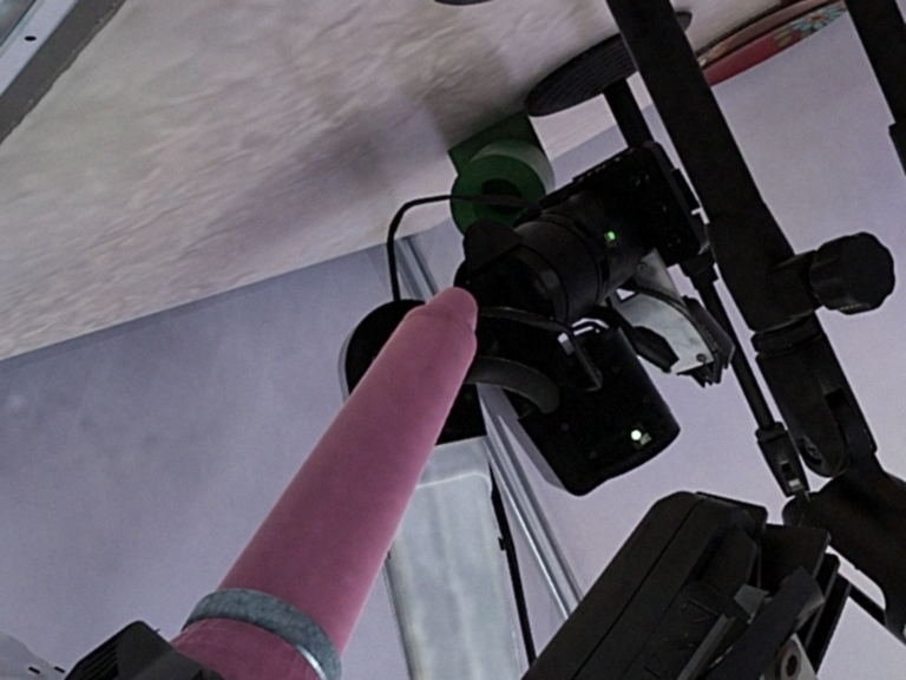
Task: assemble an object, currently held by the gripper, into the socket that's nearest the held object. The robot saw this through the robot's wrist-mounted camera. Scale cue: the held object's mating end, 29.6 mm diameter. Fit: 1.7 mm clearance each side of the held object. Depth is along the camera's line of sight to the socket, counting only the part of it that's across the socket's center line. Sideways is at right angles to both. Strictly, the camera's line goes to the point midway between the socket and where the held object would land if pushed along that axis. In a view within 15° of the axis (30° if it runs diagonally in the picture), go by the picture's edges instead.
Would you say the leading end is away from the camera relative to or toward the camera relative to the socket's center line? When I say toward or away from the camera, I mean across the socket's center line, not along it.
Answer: Toward
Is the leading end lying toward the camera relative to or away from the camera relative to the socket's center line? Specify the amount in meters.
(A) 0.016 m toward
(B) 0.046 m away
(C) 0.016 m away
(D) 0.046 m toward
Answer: A
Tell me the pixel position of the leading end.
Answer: (457, 304)
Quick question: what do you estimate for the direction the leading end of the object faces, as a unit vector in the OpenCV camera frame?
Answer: [0.27, -0.52, 0.82]
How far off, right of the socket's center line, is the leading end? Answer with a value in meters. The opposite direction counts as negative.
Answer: +0.008
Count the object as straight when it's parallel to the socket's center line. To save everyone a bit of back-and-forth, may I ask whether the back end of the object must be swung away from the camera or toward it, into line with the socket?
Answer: Toward
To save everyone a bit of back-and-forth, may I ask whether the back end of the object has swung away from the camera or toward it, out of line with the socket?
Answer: Away
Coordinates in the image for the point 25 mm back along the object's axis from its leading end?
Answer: (439, 337)
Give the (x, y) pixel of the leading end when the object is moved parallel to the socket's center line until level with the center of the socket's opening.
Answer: (522, 189)
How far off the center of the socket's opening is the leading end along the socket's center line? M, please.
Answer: Can't tell exactly at this size: probably 0.165 to 0.219 m. A closer look would settle it.
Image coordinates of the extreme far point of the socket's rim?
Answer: (485, 225)
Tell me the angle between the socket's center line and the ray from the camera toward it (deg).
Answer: 15.9°
